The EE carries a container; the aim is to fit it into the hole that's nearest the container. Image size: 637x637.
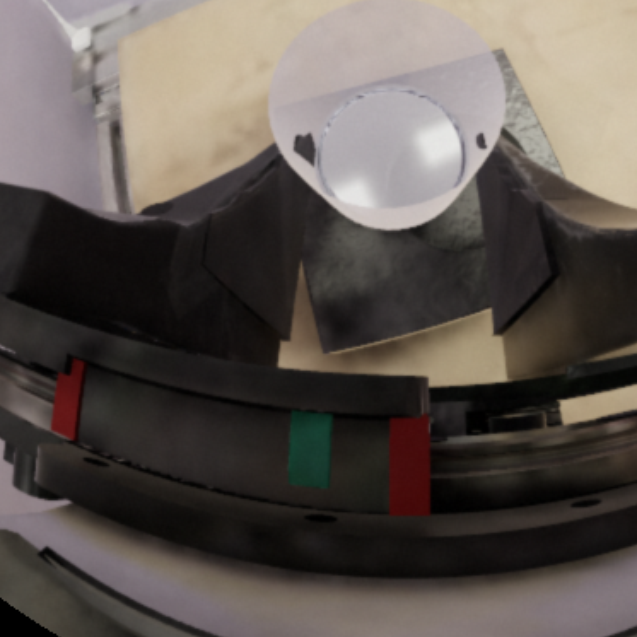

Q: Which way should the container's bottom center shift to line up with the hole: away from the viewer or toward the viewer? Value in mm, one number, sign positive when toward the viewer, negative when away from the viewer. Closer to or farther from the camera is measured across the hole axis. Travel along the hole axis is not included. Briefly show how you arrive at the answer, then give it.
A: Bottom at (391, 154), hole at (460, 178)
Gap along the axis ≈ 18.8 mm
Pushed straight in, it lands at (394, 173)
Its miss has a component of 1.1 px away from the viewer
Scale that way ≈ 2.46 px/mm
Offset = 1.1 / 2.46 = 0.4 mm
Answer: 0.4

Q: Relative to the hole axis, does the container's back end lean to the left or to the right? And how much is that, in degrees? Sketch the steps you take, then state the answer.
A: Bottom at (391, 154)
30 mm back along its center line: (388, 116)
If it were straight, that would be at (386, 112)
The difference has a component of 2.5 px to the right
At about 3.52 px/mm, that's 2.5 / 3.52 = 0.7 mm
Its back end leans asin(0.7 / 30) = 1° that way, so its bottom points to the left
Answer: 1° right

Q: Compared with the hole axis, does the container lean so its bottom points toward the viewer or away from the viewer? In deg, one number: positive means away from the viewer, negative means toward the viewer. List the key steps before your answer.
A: If it were straight, the container would be seen about 24° from end-on
It's seen about 21° from end-on
Its back end leans 24 - 21 = 3° toward the viewer, so its bottom points away from the viewer
Answer: 3
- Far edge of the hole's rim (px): (461, 113)
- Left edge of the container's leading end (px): (315, 148)
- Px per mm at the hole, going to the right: 2.6
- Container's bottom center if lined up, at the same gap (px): (465, 158)
